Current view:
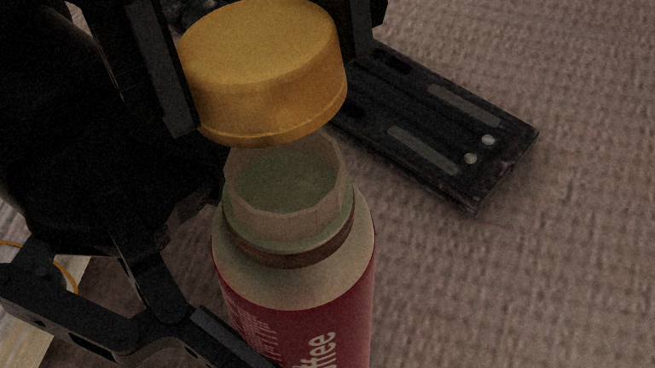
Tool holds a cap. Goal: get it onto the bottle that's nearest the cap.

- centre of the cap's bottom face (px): [268, 97]
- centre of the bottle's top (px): [284, 166]
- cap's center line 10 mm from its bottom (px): [260, 64]
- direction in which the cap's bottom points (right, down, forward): [0.15, 0.72, 0.68]
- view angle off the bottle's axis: 35°
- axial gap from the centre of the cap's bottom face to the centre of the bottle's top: 27.2 mm
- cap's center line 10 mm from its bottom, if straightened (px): [265, 70]
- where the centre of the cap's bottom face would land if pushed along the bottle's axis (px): [277, 159]
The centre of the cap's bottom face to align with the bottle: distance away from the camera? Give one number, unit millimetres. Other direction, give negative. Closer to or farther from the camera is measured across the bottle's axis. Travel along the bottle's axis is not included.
-2.8
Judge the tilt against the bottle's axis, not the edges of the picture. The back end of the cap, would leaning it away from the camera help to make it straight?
No
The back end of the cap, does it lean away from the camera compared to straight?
Yes
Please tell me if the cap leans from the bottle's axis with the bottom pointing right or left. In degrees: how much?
6° right
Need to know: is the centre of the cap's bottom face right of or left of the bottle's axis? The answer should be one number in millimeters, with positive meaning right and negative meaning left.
-1.8
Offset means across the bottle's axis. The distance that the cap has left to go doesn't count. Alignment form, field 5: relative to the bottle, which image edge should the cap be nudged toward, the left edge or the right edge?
Right edge
